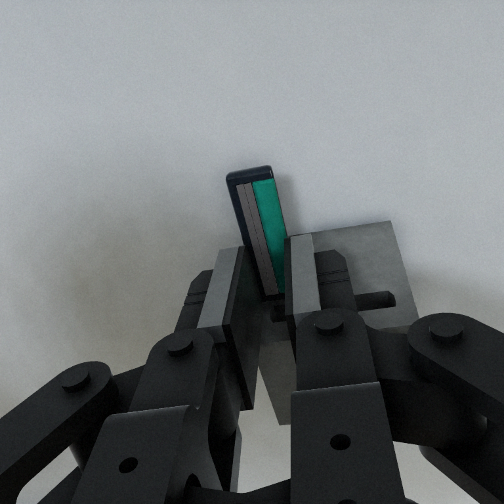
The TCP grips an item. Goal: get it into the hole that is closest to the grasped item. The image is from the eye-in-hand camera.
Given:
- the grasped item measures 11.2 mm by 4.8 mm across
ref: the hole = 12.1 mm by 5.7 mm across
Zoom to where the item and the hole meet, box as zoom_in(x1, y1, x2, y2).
zoom_in(210, 150, 400, 340)
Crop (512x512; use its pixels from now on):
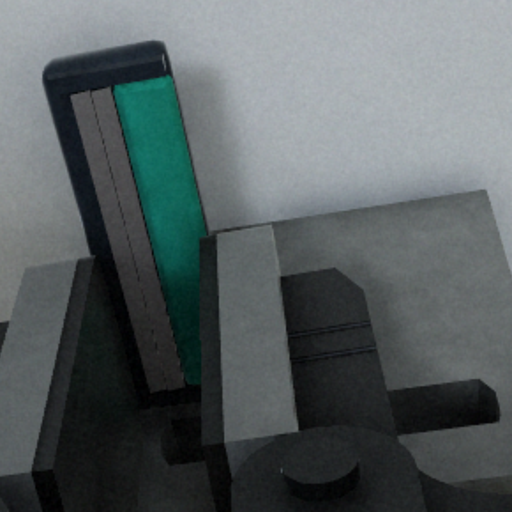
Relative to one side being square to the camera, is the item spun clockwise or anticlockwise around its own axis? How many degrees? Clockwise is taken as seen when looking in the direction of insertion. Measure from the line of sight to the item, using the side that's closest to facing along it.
Clockwise, 9.8 degrees
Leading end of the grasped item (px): [187, 390]
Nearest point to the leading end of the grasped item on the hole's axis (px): [212, 410]
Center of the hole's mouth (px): [218, 436]
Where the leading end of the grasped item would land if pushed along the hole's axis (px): [193, 415]
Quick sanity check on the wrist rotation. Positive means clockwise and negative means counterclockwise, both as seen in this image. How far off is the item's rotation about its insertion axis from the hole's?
1.9°
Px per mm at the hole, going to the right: 9.8
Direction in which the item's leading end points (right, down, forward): [0.22, 0.79, 0.58]
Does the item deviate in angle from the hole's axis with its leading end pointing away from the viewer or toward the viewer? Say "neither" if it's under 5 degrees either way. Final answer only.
Toward
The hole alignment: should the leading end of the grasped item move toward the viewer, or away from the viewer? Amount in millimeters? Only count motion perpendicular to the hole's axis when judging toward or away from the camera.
Toward, 3.3 mm
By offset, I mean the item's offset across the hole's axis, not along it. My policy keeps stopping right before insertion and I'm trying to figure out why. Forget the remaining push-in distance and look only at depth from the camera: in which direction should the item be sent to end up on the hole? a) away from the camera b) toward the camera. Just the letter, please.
b
